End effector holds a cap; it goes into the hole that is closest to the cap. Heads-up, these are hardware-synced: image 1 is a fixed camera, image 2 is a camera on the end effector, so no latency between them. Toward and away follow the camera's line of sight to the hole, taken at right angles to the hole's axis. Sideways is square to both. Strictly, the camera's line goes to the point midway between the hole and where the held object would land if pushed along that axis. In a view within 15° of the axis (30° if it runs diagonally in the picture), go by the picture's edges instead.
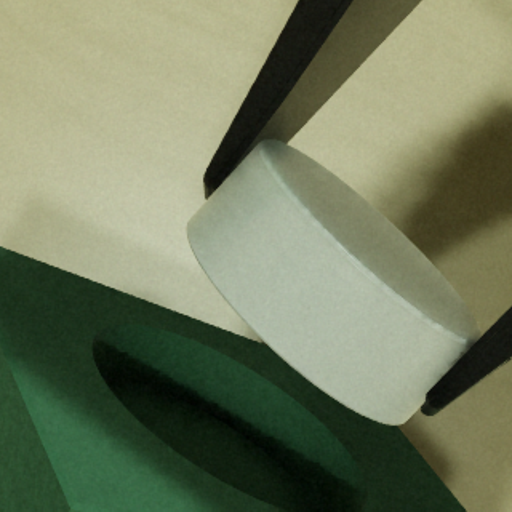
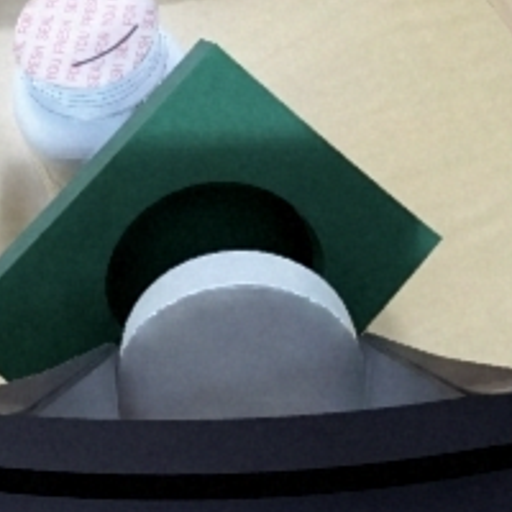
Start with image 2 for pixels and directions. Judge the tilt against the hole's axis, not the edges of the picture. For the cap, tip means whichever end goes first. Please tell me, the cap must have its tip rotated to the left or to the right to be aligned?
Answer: To the left.

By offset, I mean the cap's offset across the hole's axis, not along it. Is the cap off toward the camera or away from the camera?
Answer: away from the camera

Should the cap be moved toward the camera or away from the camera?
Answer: toward the camera

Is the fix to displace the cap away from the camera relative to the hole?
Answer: No
